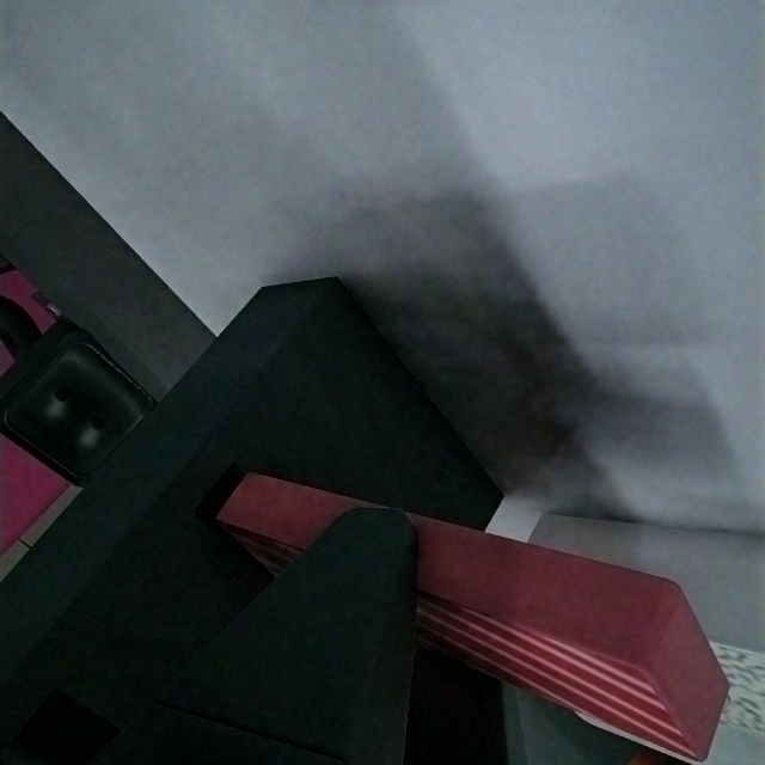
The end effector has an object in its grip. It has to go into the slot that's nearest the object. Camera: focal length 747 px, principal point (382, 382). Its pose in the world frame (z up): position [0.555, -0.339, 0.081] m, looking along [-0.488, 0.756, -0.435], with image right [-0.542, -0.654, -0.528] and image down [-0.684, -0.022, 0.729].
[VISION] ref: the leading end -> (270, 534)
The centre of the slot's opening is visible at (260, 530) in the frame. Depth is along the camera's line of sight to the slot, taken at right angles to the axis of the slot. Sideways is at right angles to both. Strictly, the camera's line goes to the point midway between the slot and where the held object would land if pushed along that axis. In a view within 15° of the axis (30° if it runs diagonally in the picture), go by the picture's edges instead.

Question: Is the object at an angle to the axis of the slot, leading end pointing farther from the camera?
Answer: no
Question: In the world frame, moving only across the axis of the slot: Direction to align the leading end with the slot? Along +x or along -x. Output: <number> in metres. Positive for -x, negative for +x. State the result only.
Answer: 0.000
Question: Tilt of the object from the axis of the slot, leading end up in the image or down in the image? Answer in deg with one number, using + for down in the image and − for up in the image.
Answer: -1
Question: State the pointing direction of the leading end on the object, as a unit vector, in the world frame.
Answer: [0.10, 1.00, 0.03]
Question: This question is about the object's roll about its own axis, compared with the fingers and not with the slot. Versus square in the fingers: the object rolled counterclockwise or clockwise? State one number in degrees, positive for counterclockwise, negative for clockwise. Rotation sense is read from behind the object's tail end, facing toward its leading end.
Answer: -1
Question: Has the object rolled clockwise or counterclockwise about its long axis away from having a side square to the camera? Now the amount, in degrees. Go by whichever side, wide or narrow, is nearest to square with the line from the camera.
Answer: clockwise, 19°
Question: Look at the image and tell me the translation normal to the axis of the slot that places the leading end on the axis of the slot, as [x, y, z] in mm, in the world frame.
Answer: [-0.1, 0.0, 0.0]
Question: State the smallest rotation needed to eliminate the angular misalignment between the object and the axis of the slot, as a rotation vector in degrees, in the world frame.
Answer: [-1, 0, 5]
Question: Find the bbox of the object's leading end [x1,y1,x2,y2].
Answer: [210, 469, 323, 594]
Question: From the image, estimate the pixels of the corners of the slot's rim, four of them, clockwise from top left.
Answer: (233, 460), (320, 546), (286, 596), (192, 512)
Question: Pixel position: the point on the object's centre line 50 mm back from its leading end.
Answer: (502, 613)
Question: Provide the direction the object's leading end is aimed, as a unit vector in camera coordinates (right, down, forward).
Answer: [-0.72, -0.07, 0.69]
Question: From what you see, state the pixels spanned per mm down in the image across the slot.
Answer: 5.7
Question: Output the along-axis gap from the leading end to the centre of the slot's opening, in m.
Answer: 0.003 m
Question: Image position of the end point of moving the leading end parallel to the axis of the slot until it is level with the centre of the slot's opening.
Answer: (260, 530)
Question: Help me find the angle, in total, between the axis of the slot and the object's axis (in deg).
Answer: 6°
